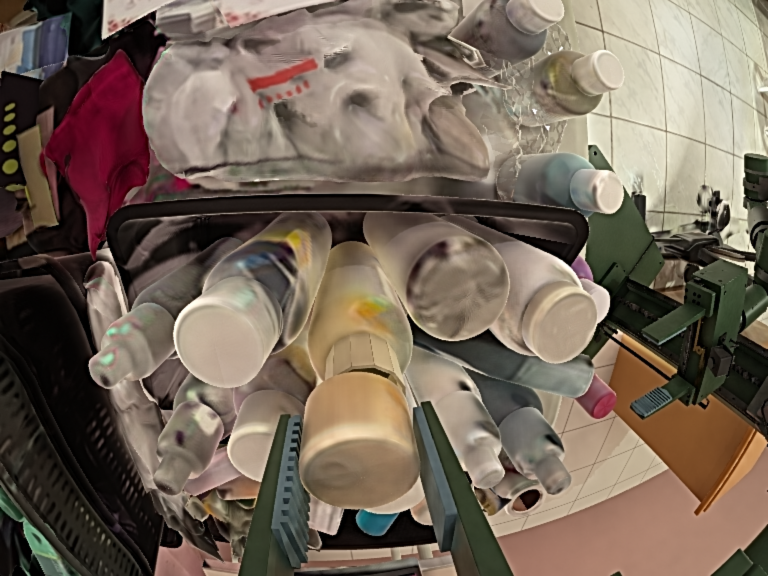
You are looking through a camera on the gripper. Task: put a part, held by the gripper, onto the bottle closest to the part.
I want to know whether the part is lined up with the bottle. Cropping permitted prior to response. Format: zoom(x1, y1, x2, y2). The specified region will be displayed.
zoom(280, 370, 460, 550)
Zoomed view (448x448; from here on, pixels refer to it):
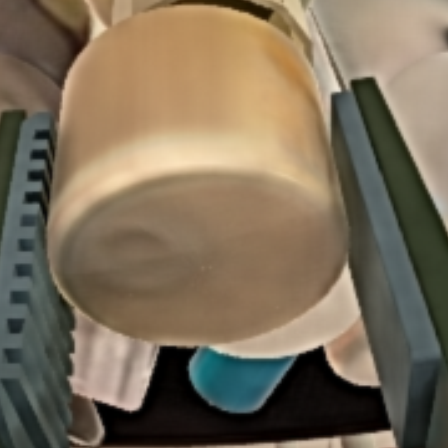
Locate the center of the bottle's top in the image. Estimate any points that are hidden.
[212, 73]
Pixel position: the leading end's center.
[191, 109]
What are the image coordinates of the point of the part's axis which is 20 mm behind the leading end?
[198, 200]
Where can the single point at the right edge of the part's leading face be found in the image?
[319, 97]
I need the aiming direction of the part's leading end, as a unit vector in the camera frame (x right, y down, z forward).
[-0.11, -0.32, 0.94]
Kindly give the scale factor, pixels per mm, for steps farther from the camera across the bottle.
4.8
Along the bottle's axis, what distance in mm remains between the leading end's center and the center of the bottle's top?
9 mm
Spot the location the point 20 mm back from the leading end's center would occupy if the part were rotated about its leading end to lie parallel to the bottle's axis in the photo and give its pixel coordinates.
[198, 199]
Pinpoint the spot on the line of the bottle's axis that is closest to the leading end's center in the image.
[216, 109]
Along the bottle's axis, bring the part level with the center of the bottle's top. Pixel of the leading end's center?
[188, 73]
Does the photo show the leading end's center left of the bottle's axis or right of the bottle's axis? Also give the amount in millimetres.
4 mm left
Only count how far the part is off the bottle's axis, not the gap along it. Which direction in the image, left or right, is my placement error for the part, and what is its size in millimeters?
Left, 4 mm
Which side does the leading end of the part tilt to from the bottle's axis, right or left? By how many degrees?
0 degrees
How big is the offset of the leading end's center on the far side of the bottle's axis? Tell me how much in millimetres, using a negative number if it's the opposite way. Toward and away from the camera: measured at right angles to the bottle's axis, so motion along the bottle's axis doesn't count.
0
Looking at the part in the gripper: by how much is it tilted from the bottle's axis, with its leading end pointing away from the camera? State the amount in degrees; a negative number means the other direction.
0
